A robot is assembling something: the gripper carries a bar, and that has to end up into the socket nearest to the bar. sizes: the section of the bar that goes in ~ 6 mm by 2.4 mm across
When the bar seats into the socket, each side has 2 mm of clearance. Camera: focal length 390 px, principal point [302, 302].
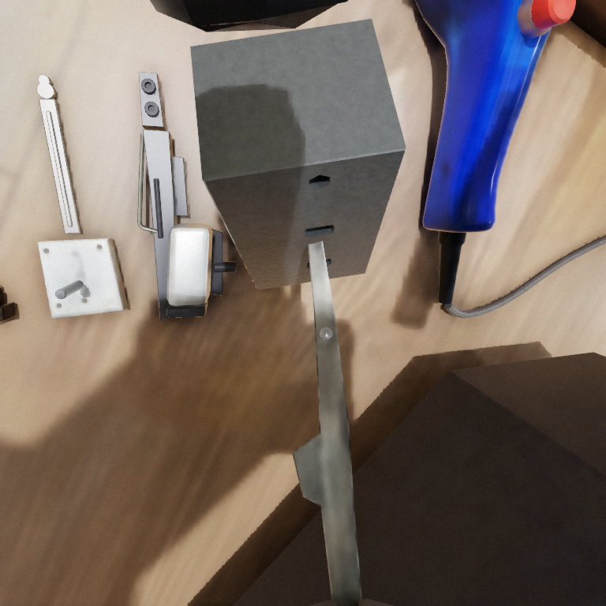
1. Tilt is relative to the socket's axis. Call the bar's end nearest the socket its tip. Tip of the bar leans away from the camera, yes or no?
Yes
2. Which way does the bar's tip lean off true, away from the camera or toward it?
Away
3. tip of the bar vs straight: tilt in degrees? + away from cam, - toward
+8°
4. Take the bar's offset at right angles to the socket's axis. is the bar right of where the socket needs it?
no
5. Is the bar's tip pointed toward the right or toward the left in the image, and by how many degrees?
Toward the right, 4°
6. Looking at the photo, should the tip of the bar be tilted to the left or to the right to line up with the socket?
To the left.
